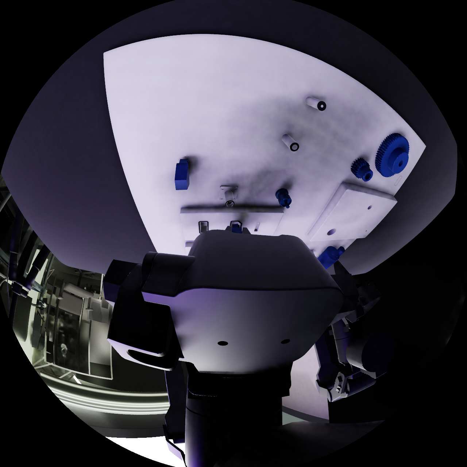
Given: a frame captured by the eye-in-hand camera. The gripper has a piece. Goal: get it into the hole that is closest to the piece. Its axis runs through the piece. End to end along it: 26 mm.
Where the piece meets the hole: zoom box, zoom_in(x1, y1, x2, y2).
zoom_in(170, 160, 270, 260)
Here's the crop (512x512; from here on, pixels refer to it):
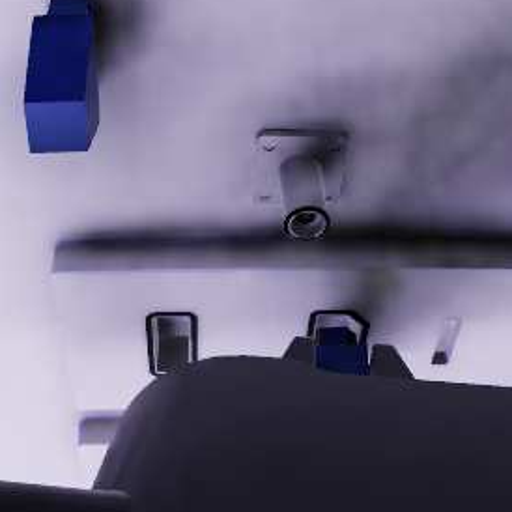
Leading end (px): (339, 357)
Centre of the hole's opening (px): (335, 342)
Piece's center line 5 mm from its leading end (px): (339, 370)
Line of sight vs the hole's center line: 52°
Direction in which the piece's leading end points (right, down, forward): [0.00, -0.59, 0.81]
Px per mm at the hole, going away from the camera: 2.7
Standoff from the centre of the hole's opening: 5 mm
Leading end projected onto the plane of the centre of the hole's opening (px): (336, 341)
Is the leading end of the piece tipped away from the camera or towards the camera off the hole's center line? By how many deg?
Away, 18°
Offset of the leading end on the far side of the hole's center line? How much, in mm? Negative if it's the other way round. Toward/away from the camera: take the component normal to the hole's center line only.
0
